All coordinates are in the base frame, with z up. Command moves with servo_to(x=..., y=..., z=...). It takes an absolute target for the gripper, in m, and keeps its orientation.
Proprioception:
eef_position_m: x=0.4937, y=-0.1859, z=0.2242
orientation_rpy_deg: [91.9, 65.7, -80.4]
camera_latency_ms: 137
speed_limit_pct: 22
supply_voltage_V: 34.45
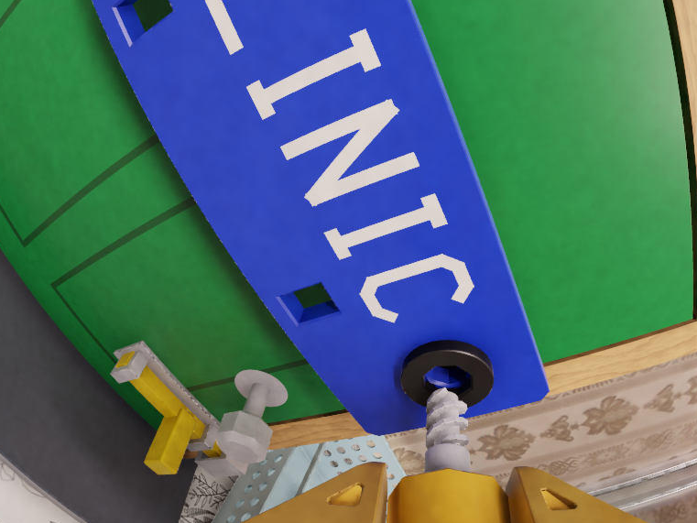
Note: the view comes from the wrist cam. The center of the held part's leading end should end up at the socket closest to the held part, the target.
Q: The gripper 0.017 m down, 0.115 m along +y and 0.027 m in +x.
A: servo_to(x=0.5207, y=-0.0709, z=0.2072)
